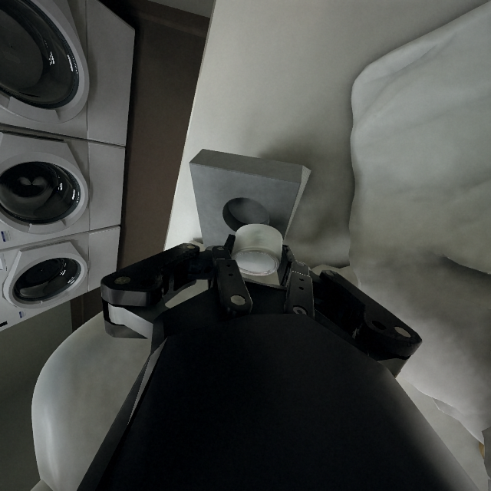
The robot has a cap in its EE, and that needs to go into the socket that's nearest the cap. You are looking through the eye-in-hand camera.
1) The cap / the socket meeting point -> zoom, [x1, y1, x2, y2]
[180, 150, 330, 300]
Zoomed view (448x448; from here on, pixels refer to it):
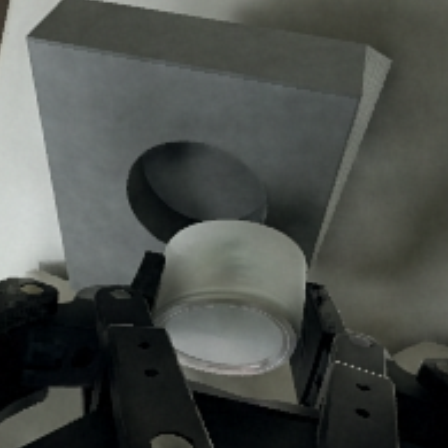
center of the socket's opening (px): (195, 203)
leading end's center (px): (234, 268)
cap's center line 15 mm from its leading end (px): (229, 307)
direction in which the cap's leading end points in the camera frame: [0.13, -0.79, 0.59]
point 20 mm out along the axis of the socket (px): (179, 246)
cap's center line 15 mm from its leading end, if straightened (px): (224, 304)
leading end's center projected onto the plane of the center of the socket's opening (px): (242, 238)

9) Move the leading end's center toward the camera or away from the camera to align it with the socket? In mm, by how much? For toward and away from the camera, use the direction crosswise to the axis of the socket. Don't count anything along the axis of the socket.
8.3 mm toward

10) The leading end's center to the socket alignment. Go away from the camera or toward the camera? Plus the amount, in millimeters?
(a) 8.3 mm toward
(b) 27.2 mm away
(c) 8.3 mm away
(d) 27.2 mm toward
a

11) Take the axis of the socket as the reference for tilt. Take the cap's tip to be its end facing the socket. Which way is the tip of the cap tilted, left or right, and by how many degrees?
Left, 7 degrees

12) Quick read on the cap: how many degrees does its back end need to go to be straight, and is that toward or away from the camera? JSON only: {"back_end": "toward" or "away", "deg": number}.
{"back_end": "toward", "deg": 3}

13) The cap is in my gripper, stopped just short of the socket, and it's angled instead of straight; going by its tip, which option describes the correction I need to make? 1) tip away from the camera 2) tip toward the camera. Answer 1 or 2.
1
